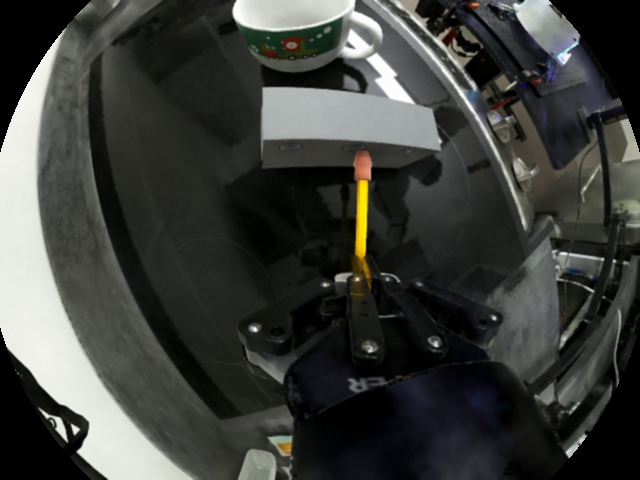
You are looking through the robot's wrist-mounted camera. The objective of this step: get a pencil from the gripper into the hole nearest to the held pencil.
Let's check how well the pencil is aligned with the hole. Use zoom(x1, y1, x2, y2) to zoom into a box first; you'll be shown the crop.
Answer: zoom(310, 120, 410, 220)
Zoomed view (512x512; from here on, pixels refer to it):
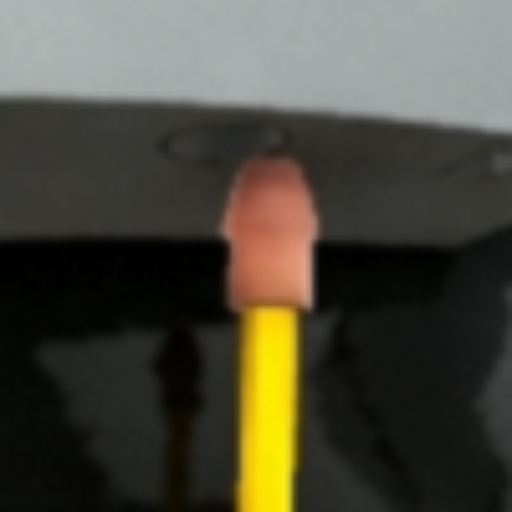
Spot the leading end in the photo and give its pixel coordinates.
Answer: (270, 160)
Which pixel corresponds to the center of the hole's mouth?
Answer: (225, 142)
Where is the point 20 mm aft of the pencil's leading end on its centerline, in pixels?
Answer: (270, 294)
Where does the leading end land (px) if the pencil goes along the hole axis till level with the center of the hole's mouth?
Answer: (268, 144)
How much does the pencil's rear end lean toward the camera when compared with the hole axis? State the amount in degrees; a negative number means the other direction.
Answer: -3
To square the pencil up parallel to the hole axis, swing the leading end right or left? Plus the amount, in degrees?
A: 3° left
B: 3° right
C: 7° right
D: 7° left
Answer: D
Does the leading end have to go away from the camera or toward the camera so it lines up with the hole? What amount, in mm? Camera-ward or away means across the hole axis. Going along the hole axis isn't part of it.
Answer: Unclear from this view: somewhere between 11.0 mm toward and 1.0 mm toward. I'd look again from closer, or from another side.
